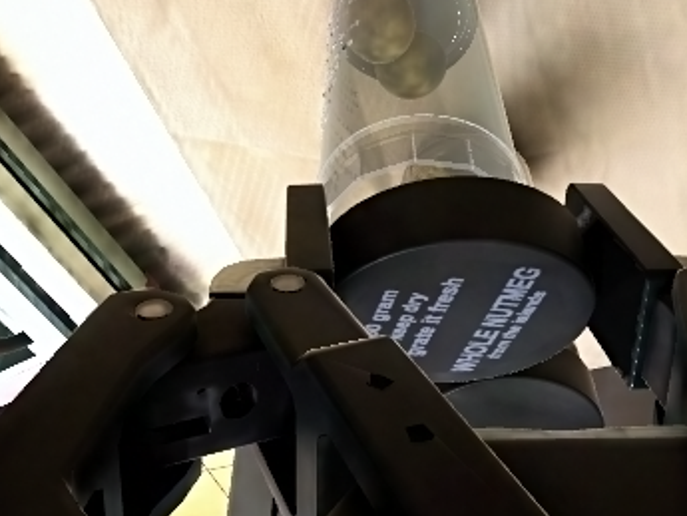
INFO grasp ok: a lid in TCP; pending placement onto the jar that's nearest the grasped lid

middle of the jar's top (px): [424, 243]
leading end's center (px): [447, 258]
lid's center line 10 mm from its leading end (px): [453, 304]
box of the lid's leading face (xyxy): [316, 174, 581, 324]
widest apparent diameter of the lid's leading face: 266 px
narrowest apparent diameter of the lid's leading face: 148 px
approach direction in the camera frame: [0.04, -0.57, 0.82]
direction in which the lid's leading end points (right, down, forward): [0.00, -0.73, 0.69]
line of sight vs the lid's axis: 57°
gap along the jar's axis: 11.7 mm
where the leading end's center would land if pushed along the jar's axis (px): [441, 217]
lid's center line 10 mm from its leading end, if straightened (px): [452, 297]

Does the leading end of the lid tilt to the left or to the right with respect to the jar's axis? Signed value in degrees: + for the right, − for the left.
-1

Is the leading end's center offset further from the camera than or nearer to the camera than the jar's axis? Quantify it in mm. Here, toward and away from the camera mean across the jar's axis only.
6.7 mm nearer

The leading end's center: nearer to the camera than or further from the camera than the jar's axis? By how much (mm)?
6.7 mm nearer

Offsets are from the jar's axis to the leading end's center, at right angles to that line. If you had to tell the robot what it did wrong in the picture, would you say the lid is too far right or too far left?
I'd say it's too far right.

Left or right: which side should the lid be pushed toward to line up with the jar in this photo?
left

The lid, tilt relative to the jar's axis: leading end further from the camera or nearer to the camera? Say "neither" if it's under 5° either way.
nearer

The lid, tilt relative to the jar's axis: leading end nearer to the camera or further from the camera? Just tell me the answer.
nearer
